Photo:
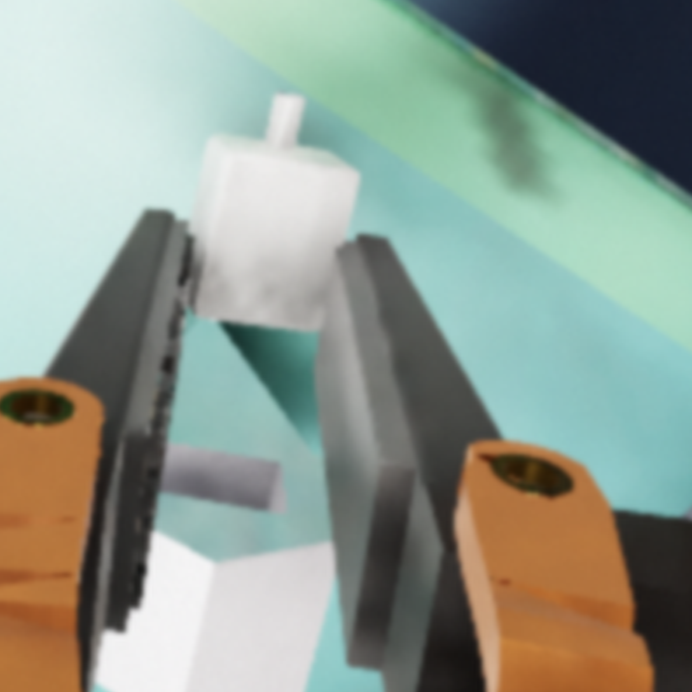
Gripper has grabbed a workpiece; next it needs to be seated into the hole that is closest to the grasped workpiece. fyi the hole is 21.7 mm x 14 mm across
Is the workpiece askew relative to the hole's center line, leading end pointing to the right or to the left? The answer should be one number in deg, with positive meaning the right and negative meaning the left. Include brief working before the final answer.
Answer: Leading end at (246, 312)
30 mm back along its center line: (296, 100)
If it were straight, that would be at (293, 103)
The difference has a component of 2.3 px to the right
At about 7.72 px/mm, that's 2.3 / 7.72 = 0.3 mm
Its tail end leans asin(0.3 / 30) = 1° that way, so its leading end points to the left
Final answer: -1
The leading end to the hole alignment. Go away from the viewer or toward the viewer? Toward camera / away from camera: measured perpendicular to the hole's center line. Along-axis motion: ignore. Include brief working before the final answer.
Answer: Leading end at (246, 312), hole at (211, 474)
Gap along the axis ≈ 27.6 mm
Pushed straight in, it lands at (207, 485)
Its miss has a component of 11.1 px toward the viewer
Scale that way ≈ 3.68 px/mm
Offset = 11.1 / 3.68 = 3.0 mm
Final answer: Away
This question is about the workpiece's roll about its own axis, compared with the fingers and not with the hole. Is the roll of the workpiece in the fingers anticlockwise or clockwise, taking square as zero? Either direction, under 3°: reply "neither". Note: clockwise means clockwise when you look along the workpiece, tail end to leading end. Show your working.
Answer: Across its leading end, its midline runs from (181, 304) to (310, 320)
Square in the fingers, that would run from (179, 297) to (313, 327)
So it's rolled about 16° anticlockwise
Final answer: Anticlockwise
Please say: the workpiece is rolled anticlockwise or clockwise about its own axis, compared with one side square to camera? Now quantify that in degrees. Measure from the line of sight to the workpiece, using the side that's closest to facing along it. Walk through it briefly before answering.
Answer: Across its leading end, its midline runs from (181, 304) to (310, 320)
Square to the camera, that would run from (180, 296) to (313, 329)
So it's rolled about 20° anticlockwise
Final answer: Anticlockwise, 20°
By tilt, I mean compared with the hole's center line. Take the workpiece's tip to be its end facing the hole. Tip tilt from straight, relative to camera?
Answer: 5° toward the camera.
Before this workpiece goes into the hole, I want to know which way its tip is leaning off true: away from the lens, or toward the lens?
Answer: Toward the lens
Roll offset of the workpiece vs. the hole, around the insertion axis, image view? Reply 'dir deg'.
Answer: ccw 13
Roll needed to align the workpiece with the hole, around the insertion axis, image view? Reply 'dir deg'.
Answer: cw 13
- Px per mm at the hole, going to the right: 6.9
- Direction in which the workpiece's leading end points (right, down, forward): [-0.20, 0.96, 0.22]
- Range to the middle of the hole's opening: 17.5 cm
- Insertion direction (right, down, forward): [-0.17, 0.94, 0.30]
